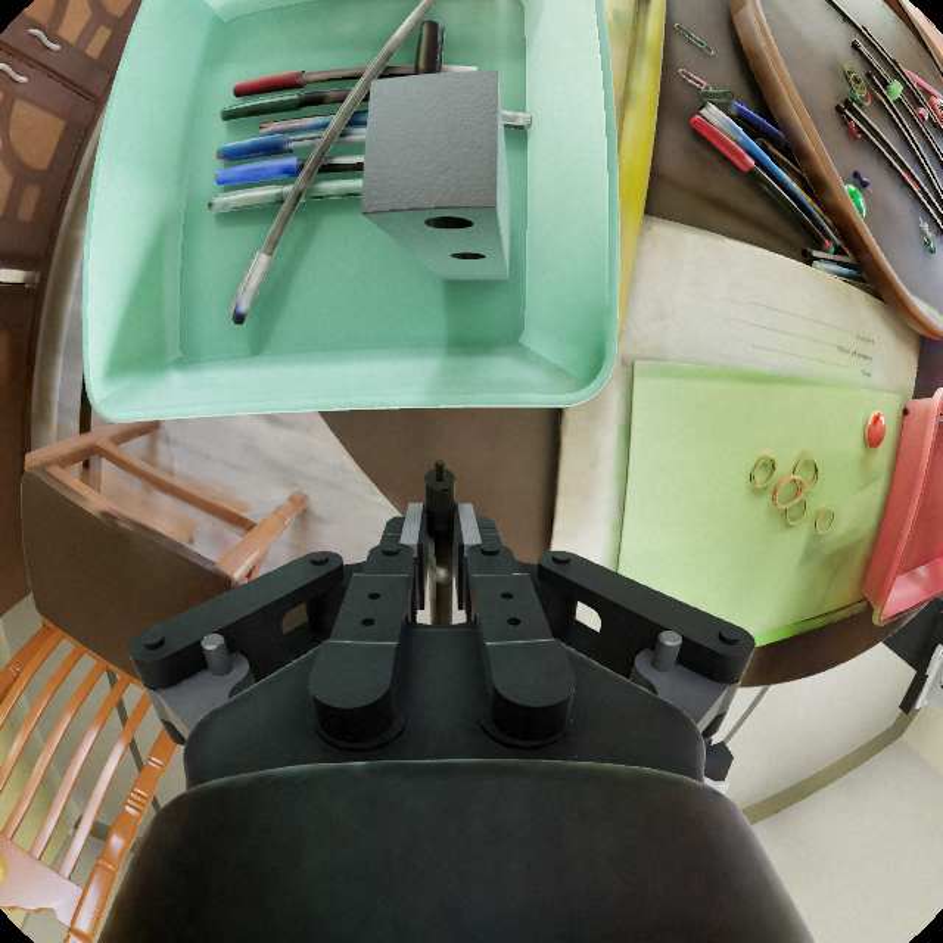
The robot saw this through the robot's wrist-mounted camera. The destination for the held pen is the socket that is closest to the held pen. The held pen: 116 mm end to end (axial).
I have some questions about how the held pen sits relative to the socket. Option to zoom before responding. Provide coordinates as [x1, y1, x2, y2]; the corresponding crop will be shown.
[180, 40, 690, 550]
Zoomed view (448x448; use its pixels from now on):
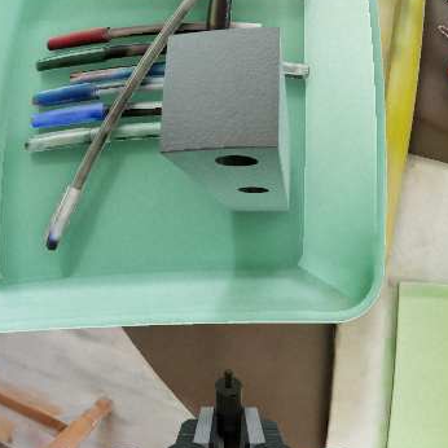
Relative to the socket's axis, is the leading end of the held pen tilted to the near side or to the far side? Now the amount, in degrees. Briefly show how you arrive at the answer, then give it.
If it were straight, the held pen would be seen about 105° from end-on
It's seen about 131° from end-on
Its tail end leans 131 - 105 = 26° to the far side, so its leading end points to the near side
So: Near side, 26 degrees
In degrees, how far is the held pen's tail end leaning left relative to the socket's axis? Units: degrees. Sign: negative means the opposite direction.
0
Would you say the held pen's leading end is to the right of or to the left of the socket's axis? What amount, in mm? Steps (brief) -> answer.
Leading end at (228, 369), socket at (236, 161)
Gap along the axis ≈ 68.3 mm
Pushed straight in, it lands at (231, 164)
Its miss has a component of 5.5 px left
Scale that way ≈ 3.18 px/mm
Offset = 5.5 / 3.18 = 1.7 mm
So: Left, 1.7 mm
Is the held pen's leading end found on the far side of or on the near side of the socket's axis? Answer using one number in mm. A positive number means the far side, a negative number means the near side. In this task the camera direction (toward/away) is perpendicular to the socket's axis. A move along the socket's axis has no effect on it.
+4.4
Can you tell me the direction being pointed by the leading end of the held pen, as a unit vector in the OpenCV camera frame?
[0.05, -0.73, -0.68]
